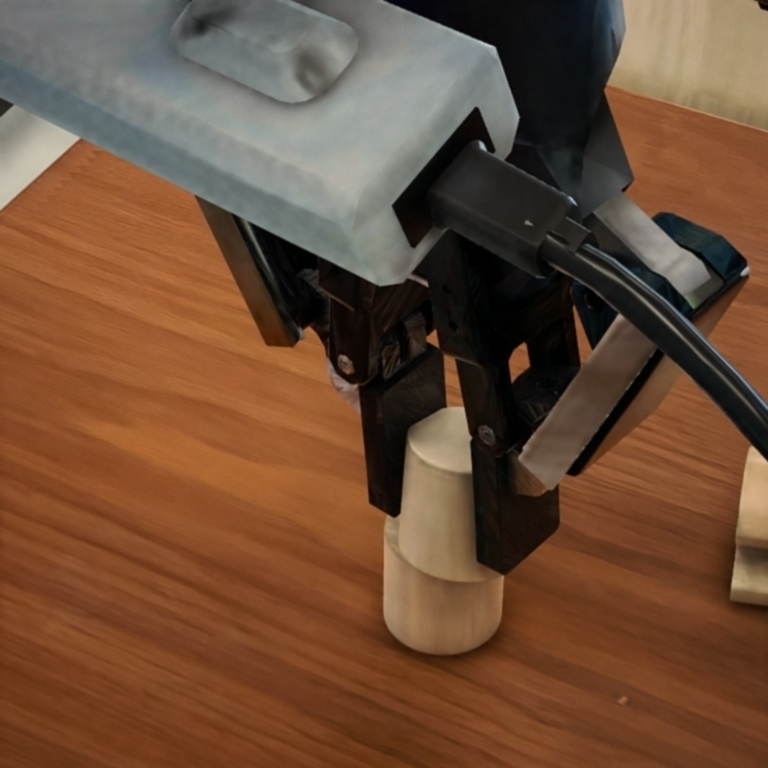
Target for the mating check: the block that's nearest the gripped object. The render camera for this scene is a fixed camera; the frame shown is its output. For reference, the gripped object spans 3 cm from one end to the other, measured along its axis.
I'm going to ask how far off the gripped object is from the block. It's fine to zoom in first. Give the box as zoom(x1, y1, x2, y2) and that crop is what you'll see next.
zoom(320, 290, 680, 650)
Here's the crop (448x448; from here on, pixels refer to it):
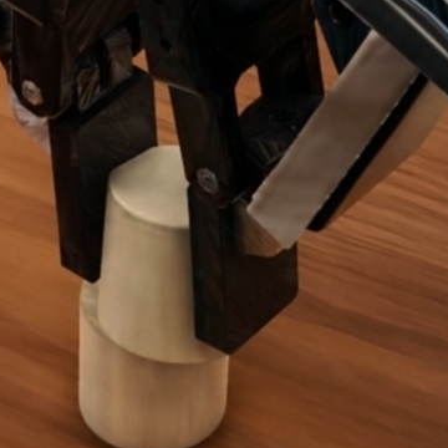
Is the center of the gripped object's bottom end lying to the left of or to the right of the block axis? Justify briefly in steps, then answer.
Bottom at [174, 320], block at [155, 293]
Gap along the axis ≈ 2.9 mm
Pushed straight on, it lands at [174, 331]
Its miss has a component of 19.3 px to the right
Scale that way ≈ 5.33 px/mm
Offset = 19.3 / 5.33 = 3.6 mm
Answer: Right
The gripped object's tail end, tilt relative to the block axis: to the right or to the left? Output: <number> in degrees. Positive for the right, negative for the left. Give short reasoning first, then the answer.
Bottom at [174, 320]
30 mm back along its center line: [187, 184]
If it were straight, that would be at [177, 201]
The difference has a component of 9.5 px to the right
At about 5.56 px/mm, that's 9.5 / 5.56 = 1.7 mm
Its tail end leans asin(1.7 / 30) = 3° that way, so its bottom points to the left
Answer: 3
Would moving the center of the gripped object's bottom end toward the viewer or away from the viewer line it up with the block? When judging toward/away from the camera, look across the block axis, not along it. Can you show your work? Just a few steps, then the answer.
Bottom at [174, 320], block at [155, 293]
Gap along the axis ≈ 2.9 mm
Pushed straight on, it lands at [174, 331]
Its miss has a component of 37.3 px toward the viewer
Scale that way ≈ 3.75 px/mm
Offset = 37.3 / 3.75 = 9.9 mm
Answer: Away
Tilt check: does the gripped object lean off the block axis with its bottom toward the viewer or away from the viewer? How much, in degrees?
10° toward
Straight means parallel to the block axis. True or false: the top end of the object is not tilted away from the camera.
False
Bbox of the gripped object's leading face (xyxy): [98, 277, 251, 365]
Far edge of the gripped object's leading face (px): [174, 277]
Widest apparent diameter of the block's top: 152 px
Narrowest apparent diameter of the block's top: 106 px
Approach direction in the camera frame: [0.01, 0.76, 0.66]
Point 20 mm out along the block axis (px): [157, 216]
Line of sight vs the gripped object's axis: 55°
